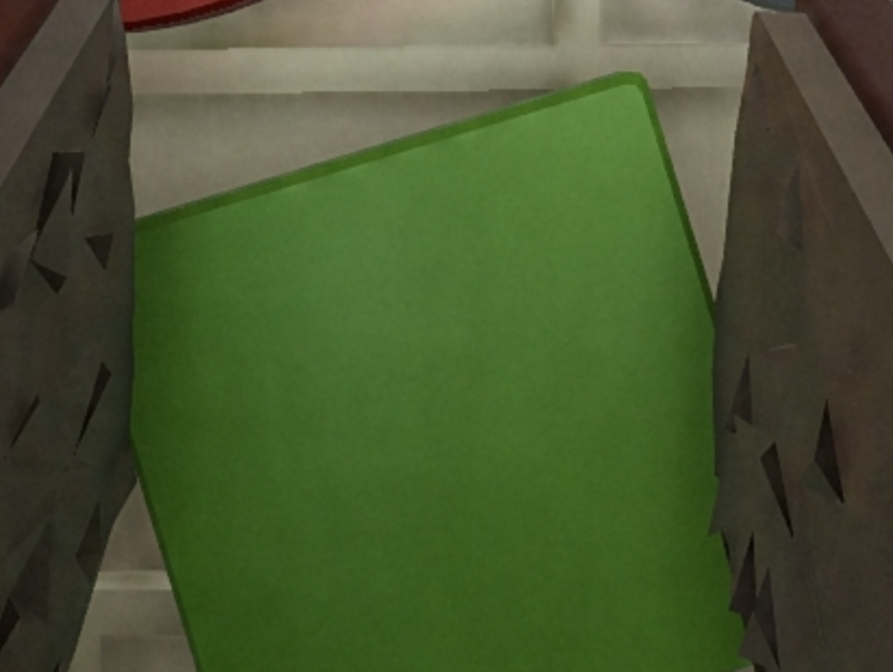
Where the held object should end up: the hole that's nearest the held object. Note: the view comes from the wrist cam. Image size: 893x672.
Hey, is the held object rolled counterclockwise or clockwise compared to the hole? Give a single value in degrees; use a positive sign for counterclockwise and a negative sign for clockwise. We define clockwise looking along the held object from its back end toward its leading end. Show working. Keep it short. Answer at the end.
Across its leading end, its midline runs from (169, 507) to (715, 340)
Matched to the hole, that would run from (156, 428) to (727, 419)
So it's rolled about 16° counterclockwise
So: 16
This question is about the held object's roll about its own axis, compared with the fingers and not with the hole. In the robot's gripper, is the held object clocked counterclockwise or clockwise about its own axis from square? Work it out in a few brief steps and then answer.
Across its leading end, its midline runs from (169, 507) to (715, 340)
Square in the fingers, that would run from (156, 414) to (727, 433)
So it's rolled about 19° counterclockwise
So: counterclockwise
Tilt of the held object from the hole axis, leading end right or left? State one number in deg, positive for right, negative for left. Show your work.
Leading end at (442, 423)
10 mm back along its center line: (444, 479)
If it were straight, that would be at (439, 475)
The difference has a component of 4.7 px right
At about 25.24 px/mm, that's 4.7 / 25.24 = 0.2 mm
Its back end leans asin(0.2 / 10) = 1° that way, so its leading end points left
So: -1
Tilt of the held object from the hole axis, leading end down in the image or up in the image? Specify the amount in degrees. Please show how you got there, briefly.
Leading end at (442, 423)
10 mm back along its center line: (444, 479)
If it were straight, that would be at (439, 475)
The difference has a component of 4.5 px down in the image
At about 25.43 px/mm, that's 4.5 / 25.43 = 0.2 mm
Its back end leans asin(0.2 / 10) = 1° that way, so its leading end points up in the image
So: 1 deg up
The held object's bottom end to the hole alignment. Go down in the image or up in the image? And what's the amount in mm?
1.7 mm up
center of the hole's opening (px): (321, 339)
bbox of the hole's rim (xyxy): [77, 86, 569, 593]
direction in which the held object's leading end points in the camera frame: [0.00, 0.01, 1.00]
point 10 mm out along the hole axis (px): (304, 371)
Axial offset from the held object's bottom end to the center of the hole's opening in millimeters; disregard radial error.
Hard to tell from nearly end-on: about 8 to 19 mm. A side view would settle it.
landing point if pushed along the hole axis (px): (444, 372)
